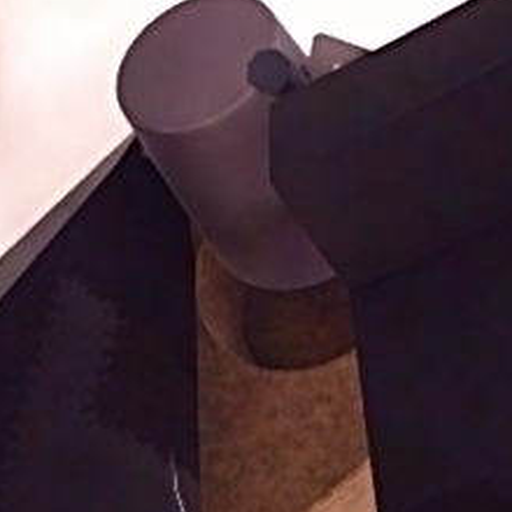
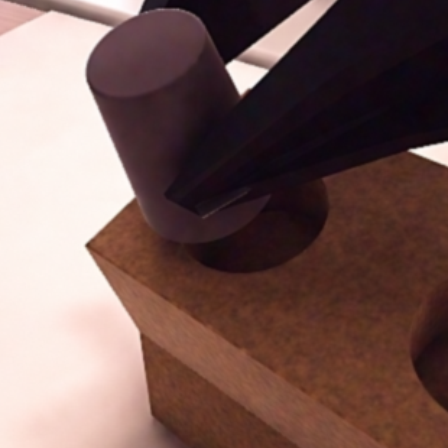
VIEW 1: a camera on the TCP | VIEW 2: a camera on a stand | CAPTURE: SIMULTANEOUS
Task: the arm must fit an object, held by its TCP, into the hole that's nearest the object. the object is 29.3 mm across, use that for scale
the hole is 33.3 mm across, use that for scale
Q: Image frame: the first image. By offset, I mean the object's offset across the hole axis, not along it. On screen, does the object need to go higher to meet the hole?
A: No

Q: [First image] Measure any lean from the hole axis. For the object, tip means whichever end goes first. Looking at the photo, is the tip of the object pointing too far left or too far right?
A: It's pointing too far right.

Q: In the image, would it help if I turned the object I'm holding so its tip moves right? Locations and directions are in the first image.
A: No

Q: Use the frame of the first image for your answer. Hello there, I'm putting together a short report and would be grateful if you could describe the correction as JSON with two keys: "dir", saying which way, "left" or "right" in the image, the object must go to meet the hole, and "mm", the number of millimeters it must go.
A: {"dir": "left", "mm": 2.9}

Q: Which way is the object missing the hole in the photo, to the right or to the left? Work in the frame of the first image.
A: It's missing it to the right.

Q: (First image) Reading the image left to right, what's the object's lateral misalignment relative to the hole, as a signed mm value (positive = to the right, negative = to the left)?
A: +2.9 mm

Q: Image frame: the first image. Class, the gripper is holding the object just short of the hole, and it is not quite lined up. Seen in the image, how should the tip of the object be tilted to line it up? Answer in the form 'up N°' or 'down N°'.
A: up 4°
